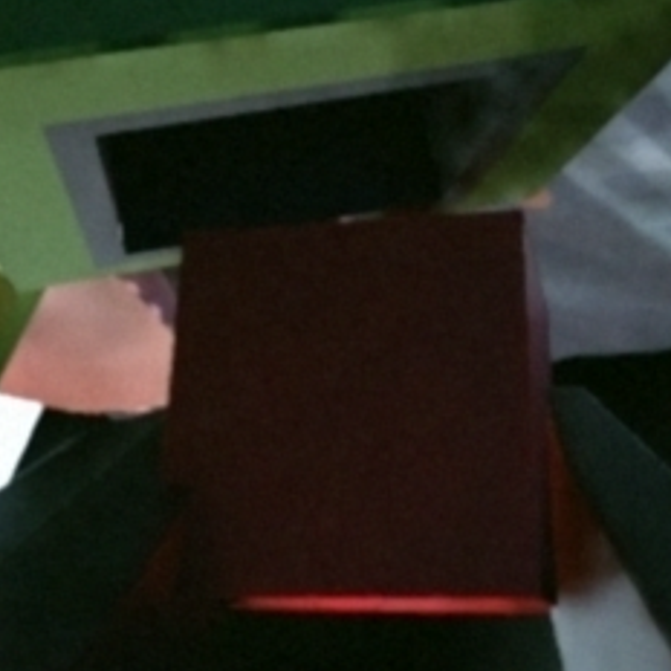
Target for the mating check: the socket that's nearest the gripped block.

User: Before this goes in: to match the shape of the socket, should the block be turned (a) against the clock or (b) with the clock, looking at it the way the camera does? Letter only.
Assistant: b
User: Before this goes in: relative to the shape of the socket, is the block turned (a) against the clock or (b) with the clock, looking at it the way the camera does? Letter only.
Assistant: a
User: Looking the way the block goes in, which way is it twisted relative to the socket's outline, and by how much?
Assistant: Counterclockwise, 22°
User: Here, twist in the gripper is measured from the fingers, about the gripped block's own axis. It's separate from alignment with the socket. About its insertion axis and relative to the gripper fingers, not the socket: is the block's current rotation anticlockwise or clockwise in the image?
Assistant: anticlockwise
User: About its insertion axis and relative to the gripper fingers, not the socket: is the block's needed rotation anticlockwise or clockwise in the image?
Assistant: clockwise
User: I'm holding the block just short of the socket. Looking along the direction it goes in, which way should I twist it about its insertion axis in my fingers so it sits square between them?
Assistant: Clockwise
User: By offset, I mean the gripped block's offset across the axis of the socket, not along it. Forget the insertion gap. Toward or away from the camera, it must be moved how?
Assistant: Toward the camera
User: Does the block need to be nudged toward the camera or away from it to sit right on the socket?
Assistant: Toward it
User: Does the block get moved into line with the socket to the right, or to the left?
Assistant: left
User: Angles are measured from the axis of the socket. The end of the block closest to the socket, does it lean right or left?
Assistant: It leans right.
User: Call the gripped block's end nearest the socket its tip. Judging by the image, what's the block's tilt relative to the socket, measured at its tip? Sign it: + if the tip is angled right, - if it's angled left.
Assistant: 14°
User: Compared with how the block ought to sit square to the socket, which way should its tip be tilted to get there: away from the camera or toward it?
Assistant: Toward it
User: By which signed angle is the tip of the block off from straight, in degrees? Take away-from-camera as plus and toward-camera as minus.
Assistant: +8°
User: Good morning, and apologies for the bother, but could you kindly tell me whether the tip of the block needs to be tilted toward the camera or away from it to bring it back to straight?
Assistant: Toward
